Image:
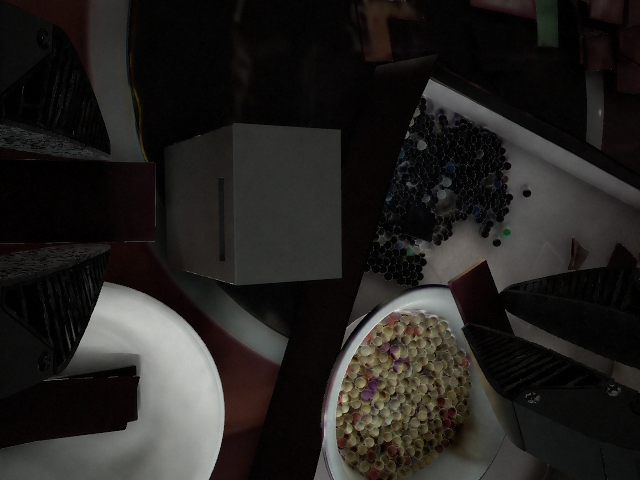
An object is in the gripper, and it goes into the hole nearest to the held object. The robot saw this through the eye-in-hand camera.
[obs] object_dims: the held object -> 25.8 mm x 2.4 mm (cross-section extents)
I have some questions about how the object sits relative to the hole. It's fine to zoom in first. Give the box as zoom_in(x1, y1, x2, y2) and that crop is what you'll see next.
zoom_in(0, 0, 310, 310)
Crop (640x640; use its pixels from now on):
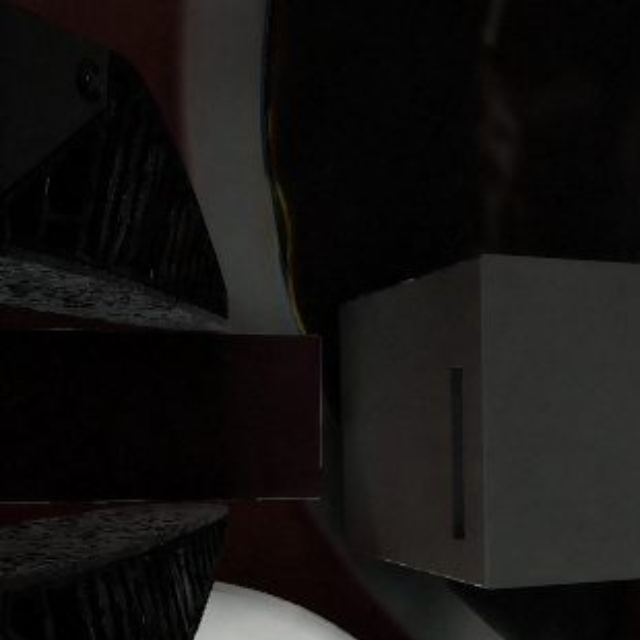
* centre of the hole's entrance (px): (457,453)
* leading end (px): (321,417)
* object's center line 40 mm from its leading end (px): (41,415)
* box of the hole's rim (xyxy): [450, 365, 464, 541]
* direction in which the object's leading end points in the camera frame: [0.93, -0.01, 0.37]
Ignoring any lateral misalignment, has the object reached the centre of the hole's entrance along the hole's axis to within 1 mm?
no
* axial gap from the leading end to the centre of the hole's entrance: 21.5 mm
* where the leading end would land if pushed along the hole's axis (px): (450,417)
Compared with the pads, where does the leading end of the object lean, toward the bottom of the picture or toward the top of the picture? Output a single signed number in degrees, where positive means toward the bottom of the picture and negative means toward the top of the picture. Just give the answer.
-1
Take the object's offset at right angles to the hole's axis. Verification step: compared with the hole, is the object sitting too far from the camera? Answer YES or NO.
YES
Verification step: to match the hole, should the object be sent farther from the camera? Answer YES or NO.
NO
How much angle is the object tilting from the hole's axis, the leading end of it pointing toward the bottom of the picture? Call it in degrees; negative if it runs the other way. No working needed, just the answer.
1
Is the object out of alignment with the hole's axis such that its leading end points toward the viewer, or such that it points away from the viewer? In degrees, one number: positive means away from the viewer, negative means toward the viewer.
-8
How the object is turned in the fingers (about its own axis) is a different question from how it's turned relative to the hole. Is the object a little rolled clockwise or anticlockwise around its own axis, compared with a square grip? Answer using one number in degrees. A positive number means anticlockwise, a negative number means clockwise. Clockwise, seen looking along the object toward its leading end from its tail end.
-2
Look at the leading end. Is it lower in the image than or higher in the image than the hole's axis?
higher
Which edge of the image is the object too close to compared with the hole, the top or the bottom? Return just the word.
top
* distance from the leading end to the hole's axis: 6.7 mm
